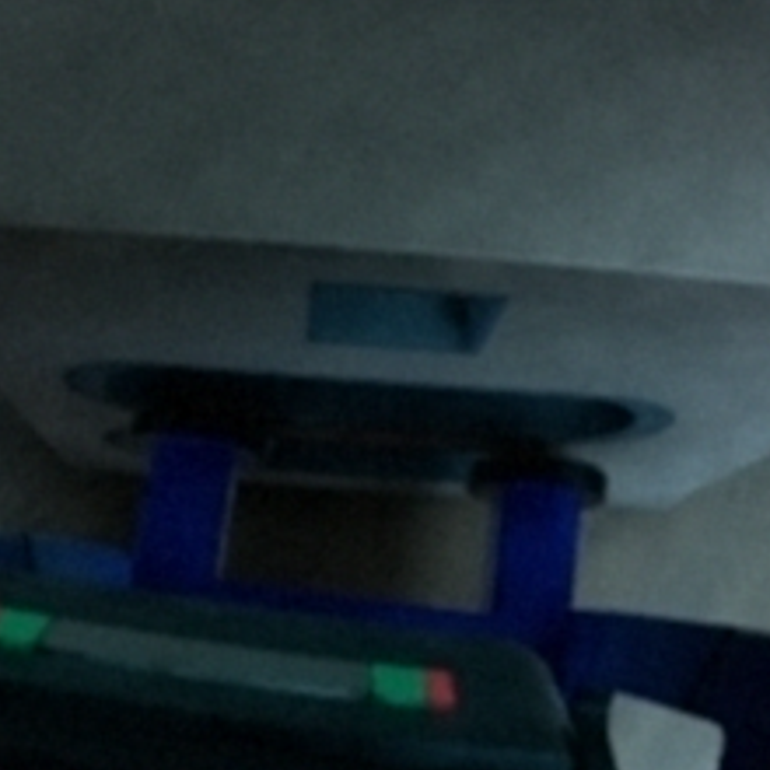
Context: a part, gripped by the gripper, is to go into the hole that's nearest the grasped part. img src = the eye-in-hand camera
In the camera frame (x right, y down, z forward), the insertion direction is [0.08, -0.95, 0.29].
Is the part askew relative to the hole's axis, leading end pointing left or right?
Right

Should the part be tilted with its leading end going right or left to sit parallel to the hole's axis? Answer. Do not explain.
Left

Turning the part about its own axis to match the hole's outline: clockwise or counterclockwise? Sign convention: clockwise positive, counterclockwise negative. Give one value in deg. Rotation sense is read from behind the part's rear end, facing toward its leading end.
0

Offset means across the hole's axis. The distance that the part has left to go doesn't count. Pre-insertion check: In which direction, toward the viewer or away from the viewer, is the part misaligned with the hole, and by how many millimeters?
Away from the viewer, 12 mm

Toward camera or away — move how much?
12 mm toward the camera.

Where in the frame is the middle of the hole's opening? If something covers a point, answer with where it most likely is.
(372, 406)

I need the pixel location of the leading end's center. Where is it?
(370, 450)

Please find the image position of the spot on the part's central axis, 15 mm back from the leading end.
(358, 547)

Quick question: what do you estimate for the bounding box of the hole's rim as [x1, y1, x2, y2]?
[104, 367, 634, 439]

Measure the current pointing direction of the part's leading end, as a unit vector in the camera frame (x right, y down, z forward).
[0.14, -0.95, 0.29]

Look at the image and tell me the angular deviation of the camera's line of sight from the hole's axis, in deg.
75

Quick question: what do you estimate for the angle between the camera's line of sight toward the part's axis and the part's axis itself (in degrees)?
77

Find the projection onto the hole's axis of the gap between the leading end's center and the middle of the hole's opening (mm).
4

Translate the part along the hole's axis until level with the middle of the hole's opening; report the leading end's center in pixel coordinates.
(372, 427)

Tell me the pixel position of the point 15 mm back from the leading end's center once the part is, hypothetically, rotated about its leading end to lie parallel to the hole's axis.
(364, 548)

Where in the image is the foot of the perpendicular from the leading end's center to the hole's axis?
(370, 432)
